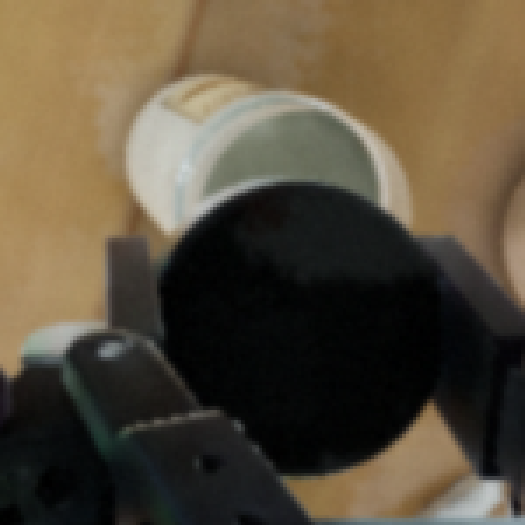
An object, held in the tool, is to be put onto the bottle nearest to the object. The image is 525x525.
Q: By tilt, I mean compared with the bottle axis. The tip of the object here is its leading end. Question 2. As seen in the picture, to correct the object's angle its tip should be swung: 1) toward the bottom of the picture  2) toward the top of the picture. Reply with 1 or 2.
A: 2
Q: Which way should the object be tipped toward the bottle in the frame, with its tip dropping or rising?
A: rising
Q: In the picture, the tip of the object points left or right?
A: right
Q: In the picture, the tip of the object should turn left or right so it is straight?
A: left
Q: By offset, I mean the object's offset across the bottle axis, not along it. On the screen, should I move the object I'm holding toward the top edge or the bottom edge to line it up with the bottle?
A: top
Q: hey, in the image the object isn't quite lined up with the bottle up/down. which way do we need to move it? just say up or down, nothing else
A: up
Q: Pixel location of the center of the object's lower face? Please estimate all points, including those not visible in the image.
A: [282, 316]
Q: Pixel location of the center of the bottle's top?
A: [285, 205]
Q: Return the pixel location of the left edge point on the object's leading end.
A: [143, 317]
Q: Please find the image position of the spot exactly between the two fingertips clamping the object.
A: [275, 288]
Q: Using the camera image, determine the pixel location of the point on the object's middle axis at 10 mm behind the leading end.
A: [296, 328]
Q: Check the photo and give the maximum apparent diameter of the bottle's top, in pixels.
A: 191 px
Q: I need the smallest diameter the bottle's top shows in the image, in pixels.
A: 183 px
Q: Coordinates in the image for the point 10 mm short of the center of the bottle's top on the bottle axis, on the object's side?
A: [301, 215]
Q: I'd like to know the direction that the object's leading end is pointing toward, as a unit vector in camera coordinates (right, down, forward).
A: [0.00, -0.01, 1.00]
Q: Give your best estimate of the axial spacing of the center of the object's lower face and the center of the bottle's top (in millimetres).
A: 36.0 mm
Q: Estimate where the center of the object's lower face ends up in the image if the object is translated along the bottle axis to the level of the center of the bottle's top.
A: [229, 263]
